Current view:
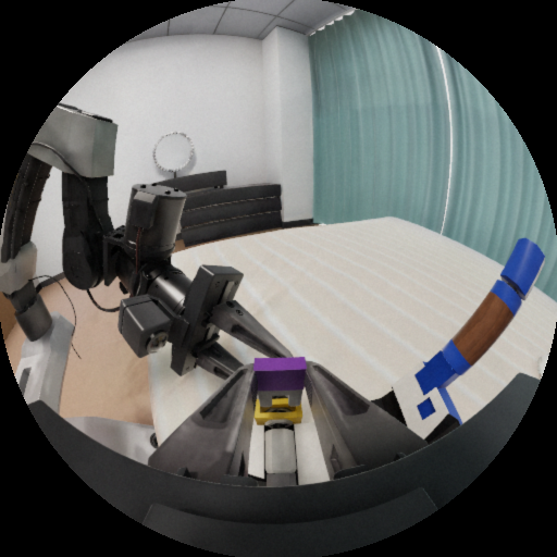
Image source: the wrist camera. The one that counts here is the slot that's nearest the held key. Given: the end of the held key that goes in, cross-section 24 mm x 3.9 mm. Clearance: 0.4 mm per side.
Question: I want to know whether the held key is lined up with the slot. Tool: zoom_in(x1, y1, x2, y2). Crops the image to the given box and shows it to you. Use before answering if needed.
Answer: zoom_in(220, 360, 330, 470)
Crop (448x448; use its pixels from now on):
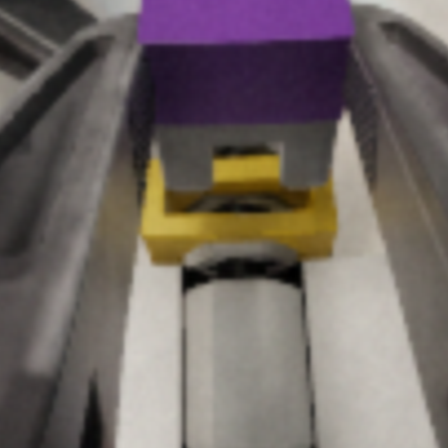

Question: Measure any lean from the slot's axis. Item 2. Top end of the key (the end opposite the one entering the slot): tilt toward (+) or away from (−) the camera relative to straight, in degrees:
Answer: -6°

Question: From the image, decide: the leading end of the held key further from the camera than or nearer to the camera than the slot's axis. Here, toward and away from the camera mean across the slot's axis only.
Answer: nearer

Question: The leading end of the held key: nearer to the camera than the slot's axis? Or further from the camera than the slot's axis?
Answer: nearer

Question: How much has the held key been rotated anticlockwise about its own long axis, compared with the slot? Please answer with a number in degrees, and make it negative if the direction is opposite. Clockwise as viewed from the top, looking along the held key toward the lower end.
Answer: 0

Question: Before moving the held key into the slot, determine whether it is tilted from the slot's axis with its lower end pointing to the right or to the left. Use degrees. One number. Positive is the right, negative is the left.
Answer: -1
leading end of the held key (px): (246, 186)
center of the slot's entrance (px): (238, 197)
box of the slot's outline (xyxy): [163, 176, 314, 215]
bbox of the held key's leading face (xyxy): [171, 175, 322, 194]
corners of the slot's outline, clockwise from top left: (164, 181), (311, 176), (314, 210), (163, 215)
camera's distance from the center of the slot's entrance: 14.1 cm
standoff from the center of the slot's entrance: 13.8 mm
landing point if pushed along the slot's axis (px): (247, 215)
